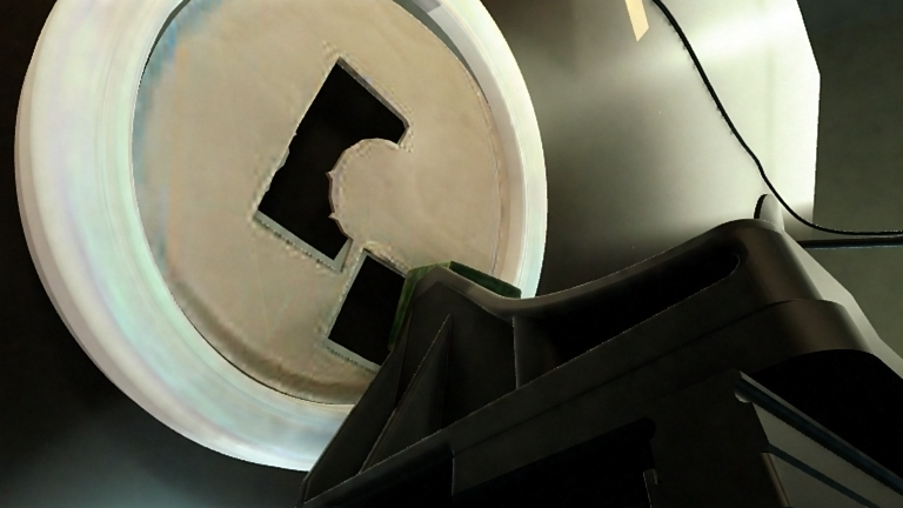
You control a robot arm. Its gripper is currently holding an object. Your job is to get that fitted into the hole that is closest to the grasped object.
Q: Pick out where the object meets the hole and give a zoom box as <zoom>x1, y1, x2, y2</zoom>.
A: <zoom>250, 190, 540, 480</zoom>
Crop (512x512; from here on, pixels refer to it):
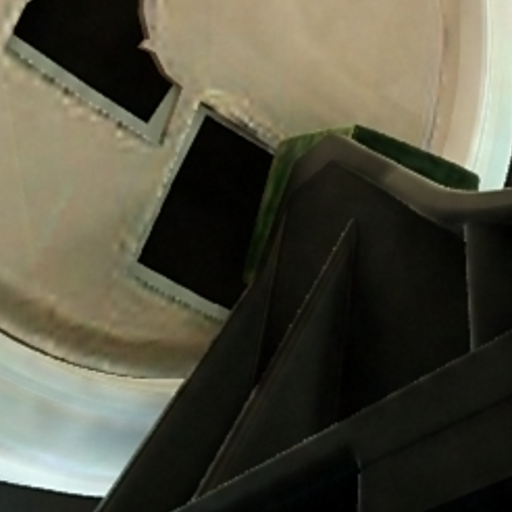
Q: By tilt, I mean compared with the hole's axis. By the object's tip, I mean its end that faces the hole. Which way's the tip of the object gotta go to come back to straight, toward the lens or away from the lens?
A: Toward
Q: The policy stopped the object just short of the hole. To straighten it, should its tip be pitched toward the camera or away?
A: Its tip should be pitched toward the camera.
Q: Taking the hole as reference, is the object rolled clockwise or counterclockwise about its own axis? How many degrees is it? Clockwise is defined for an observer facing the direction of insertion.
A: Counterclockwise, 7°
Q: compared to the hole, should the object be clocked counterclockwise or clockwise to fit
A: clockwise
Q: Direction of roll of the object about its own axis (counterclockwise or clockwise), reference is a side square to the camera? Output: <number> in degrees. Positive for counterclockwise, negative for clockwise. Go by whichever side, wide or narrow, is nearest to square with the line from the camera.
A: -17
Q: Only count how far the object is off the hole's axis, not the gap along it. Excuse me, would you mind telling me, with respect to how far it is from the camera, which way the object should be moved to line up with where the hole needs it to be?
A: Nearer the camera
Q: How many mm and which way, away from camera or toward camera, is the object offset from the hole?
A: 17.7 mm away from the camera.
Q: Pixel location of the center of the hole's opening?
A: x=238, y=225
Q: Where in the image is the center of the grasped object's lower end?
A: x=321, y=229
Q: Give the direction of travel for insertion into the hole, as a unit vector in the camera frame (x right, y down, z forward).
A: [-0.70, 0.03, 0.71]
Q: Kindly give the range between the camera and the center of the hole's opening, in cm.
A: 17.2 cm
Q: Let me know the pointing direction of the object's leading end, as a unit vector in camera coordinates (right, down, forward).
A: [-0.53, 0.12, 0.84]
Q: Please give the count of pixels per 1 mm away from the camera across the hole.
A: 4.2
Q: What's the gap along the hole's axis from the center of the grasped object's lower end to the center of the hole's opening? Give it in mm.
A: 4.1 mm
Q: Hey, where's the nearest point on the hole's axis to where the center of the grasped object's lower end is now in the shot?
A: x=252, y=226
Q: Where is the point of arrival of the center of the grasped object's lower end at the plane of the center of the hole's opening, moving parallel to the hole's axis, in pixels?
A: x=308, y=228
